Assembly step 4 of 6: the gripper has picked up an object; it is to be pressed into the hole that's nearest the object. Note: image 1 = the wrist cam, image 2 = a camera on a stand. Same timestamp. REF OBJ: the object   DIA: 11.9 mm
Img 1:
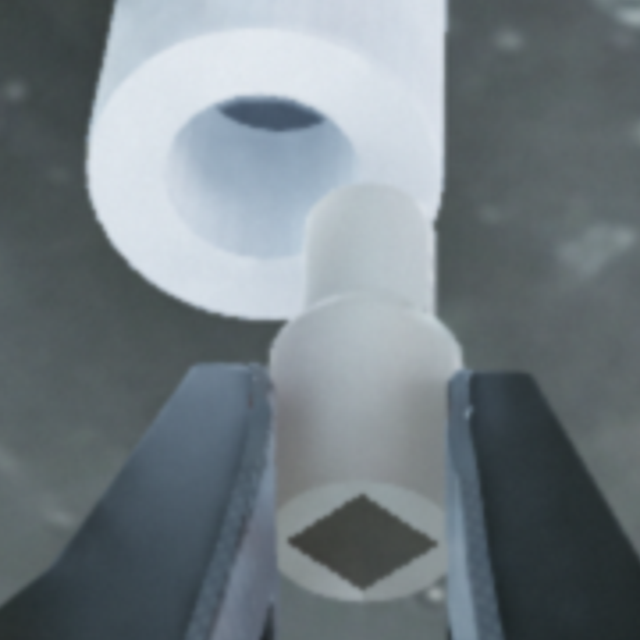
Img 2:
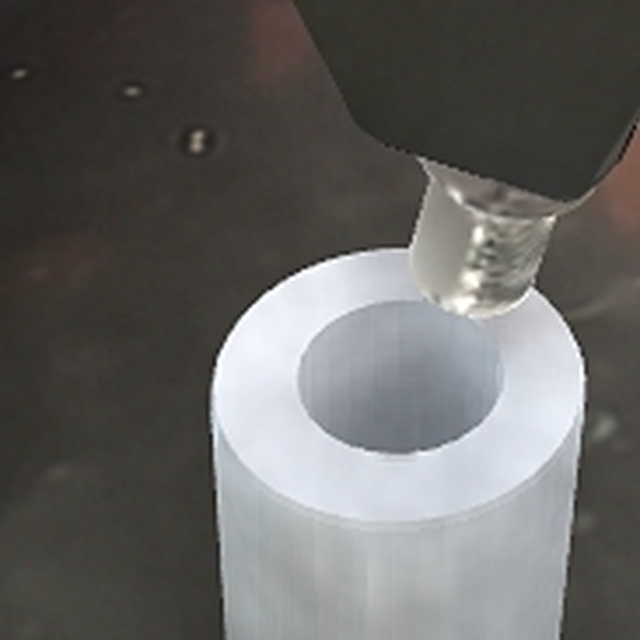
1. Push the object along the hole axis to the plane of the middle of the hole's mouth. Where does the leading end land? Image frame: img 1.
(371, 194)
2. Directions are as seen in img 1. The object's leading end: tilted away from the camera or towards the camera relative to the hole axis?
Towards
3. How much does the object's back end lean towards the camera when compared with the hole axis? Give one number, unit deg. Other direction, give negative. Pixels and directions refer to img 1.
-11
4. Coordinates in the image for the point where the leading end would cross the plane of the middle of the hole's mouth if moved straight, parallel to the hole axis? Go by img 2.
(468, 307)
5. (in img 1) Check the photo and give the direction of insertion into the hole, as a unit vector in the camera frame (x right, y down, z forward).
[0.06, -0.43, 0.90]
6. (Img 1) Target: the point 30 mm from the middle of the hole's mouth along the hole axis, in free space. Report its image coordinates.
(228, 487)
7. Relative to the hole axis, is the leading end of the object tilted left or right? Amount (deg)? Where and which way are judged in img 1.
2° left
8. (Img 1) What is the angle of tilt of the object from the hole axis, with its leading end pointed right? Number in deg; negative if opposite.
-2
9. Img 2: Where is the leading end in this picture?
(470, 271)
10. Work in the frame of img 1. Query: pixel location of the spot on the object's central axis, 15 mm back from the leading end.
(365, 407)
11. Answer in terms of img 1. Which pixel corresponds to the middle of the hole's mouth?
(262, 177)
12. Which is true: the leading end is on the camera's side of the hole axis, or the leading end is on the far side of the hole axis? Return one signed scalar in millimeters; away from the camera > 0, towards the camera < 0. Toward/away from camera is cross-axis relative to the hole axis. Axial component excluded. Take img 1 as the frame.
0.6
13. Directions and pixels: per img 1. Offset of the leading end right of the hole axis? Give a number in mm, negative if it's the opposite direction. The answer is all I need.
7.3
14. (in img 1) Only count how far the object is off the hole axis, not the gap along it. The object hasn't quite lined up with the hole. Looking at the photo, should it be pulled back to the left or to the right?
It should be pulled back to the left.
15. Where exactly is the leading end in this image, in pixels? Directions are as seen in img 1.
(369, 224)
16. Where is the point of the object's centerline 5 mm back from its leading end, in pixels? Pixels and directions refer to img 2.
(486, 220)
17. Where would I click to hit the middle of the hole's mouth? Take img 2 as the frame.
(401, 373)
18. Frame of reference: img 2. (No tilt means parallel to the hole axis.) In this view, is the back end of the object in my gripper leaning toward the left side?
No
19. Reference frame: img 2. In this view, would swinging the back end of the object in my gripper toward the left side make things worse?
No
